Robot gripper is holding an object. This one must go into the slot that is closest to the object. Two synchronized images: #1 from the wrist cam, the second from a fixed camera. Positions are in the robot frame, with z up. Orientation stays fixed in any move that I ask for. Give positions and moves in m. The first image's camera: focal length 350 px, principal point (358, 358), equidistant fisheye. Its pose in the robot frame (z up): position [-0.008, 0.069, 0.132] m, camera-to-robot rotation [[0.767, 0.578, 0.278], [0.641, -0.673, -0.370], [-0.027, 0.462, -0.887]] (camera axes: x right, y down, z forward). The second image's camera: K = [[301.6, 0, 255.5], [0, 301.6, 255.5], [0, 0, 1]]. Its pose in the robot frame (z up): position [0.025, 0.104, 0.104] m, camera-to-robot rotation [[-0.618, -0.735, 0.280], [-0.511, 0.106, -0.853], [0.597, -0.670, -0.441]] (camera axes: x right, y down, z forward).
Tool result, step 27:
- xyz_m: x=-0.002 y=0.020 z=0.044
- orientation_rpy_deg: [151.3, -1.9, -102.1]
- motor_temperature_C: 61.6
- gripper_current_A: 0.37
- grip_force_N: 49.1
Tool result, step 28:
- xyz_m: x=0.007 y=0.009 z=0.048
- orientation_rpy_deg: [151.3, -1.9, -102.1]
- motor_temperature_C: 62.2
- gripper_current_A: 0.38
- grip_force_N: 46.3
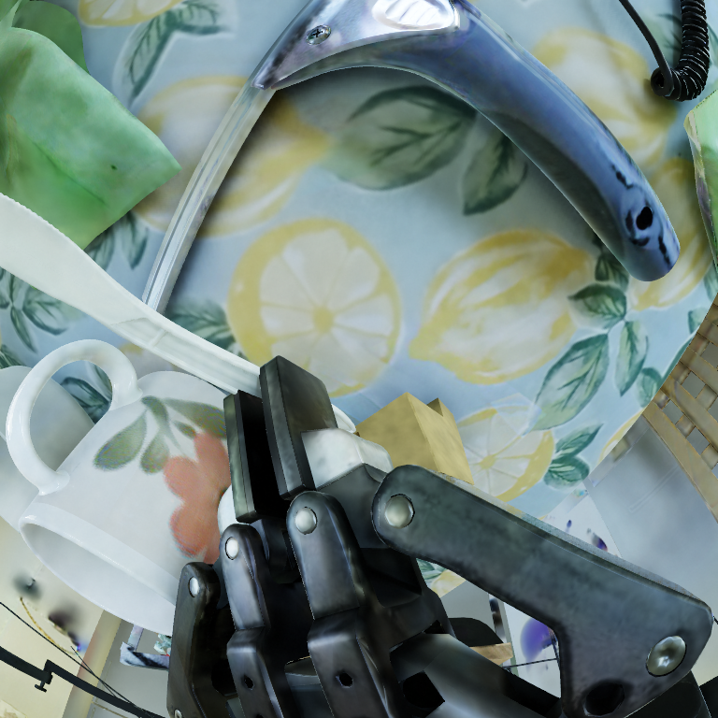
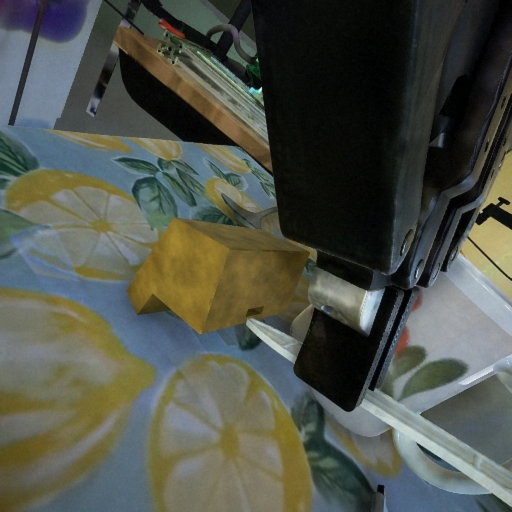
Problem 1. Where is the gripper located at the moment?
x=0.007 y=0.009 z=0.048

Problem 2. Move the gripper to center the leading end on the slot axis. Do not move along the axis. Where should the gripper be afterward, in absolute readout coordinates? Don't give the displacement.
x=0.008 y=0.005 z=0.051

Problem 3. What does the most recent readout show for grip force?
46.3 N
